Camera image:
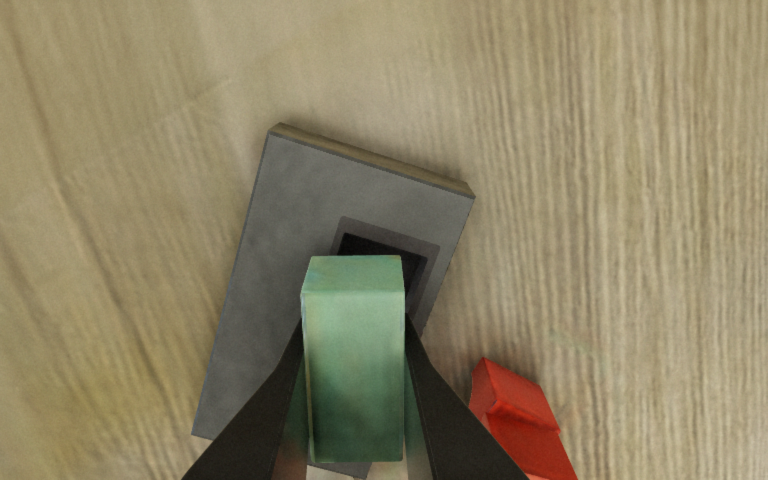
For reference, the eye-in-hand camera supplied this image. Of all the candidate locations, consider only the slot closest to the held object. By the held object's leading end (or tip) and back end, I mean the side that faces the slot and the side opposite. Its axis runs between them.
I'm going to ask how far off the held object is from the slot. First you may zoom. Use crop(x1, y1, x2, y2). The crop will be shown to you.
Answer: crop(250, 100, 590, 440)
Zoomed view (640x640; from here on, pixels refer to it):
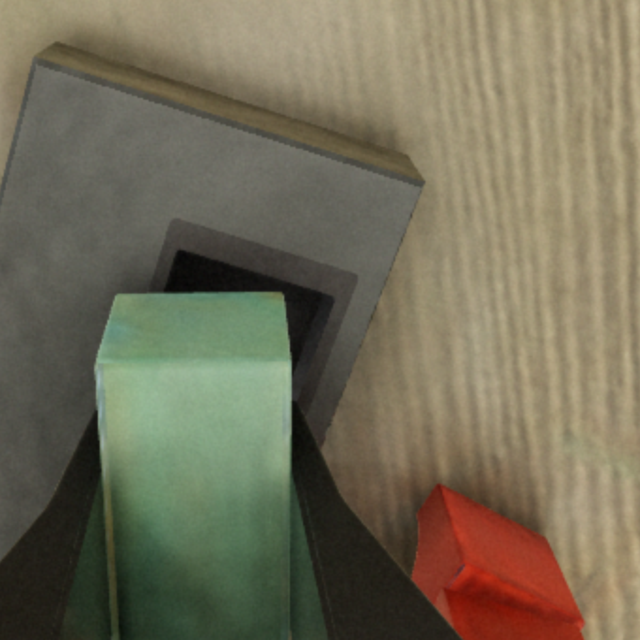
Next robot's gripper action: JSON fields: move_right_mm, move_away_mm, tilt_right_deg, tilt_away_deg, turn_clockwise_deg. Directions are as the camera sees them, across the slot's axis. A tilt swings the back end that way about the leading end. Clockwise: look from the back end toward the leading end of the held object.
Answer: {"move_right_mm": 0.4, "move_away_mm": -1.1, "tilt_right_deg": -1, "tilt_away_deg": -1, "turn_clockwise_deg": 18}
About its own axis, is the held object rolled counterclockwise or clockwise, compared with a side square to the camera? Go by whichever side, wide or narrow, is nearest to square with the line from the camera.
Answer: Counterclockwise
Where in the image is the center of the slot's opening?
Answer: (208, 416)
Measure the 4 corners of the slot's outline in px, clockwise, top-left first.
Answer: (177, 248), (336, 296), (235, 566), (89, 526)
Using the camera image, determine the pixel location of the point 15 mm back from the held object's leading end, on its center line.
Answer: (200, 487)
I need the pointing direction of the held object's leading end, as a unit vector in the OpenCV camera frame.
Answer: [-0.01, -0.33, 0.94]
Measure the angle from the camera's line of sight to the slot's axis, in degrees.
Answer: 27.3
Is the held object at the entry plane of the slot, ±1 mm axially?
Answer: No
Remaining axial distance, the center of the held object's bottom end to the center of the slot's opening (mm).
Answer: 9.0 mm
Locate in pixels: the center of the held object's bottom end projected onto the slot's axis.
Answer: (206, 438)
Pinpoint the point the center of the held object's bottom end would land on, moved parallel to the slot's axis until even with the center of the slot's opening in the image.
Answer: (205, 421)
